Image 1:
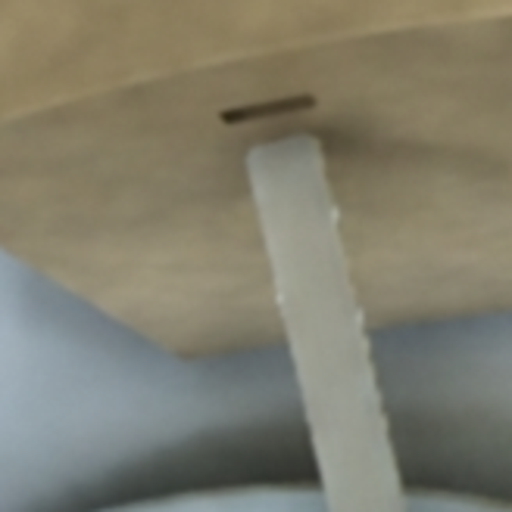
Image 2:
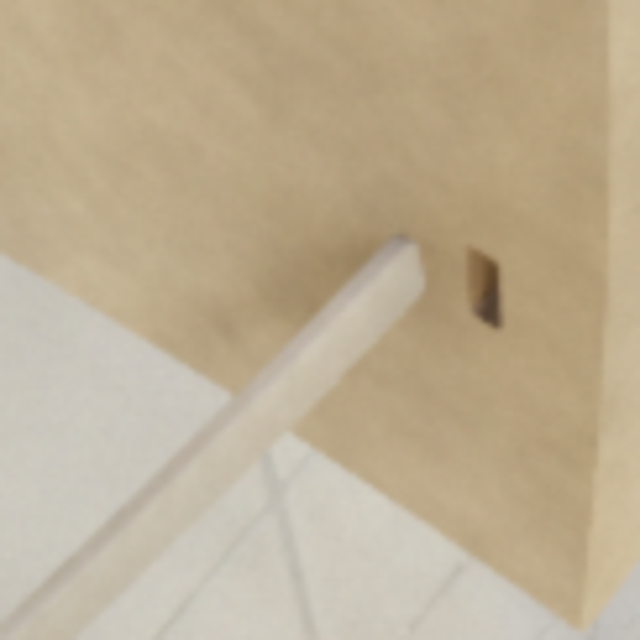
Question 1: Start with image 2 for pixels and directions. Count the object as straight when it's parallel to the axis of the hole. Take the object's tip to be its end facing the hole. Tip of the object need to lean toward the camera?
No

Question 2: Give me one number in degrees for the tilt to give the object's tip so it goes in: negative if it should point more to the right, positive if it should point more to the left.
+4.2°

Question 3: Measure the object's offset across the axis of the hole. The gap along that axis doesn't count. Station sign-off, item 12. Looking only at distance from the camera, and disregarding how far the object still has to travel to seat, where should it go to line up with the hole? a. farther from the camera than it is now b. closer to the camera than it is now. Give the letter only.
b

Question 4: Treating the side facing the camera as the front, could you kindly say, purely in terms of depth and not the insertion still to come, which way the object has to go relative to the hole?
Toward the front

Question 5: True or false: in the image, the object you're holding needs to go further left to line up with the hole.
False

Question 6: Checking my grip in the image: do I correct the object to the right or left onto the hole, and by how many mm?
Right, 4 mm
